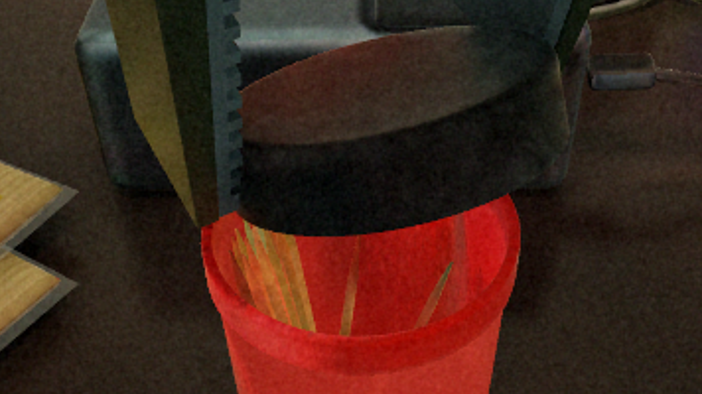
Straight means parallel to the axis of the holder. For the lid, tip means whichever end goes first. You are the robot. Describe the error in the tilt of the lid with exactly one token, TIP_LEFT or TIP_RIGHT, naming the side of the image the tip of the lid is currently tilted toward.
TIP_RIGHT
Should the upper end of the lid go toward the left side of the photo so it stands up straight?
No
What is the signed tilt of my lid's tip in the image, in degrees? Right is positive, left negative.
11.4°
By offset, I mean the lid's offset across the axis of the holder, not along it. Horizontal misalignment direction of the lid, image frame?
right
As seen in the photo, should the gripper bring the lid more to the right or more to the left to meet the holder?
It should bring it more to the left.
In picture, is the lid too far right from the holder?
Yes
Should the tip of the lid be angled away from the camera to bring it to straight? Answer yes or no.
yes
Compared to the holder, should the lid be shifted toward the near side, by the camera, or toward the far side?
Toward the near side, 4.4 mm.
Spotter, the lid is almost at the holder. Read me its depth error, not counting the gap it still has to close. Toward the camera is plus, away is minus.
-4.4 mm
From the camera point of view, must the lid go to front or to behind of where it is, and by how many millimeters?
To front, 4.4 mm
